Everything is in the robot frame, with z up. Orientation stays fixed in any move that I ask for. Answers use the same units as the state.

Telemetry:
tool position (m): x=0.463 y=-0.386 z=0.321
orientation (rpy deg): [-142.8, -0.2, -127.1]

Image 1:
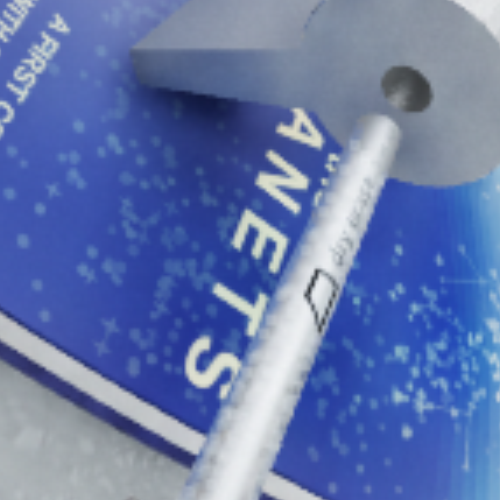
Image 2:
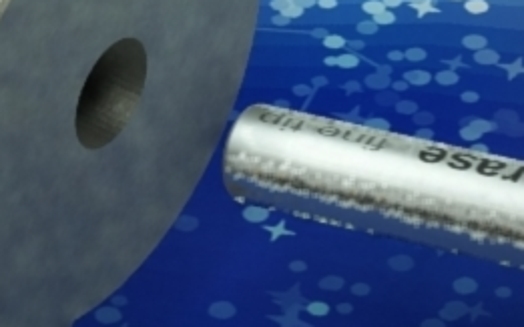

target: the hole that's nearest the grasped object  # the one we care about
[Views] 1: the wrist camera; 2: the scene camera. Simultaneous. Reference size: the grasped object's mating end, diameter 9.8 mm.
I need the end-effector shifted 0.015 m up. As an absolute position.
x=0.463 y=-0.386 z=0.336
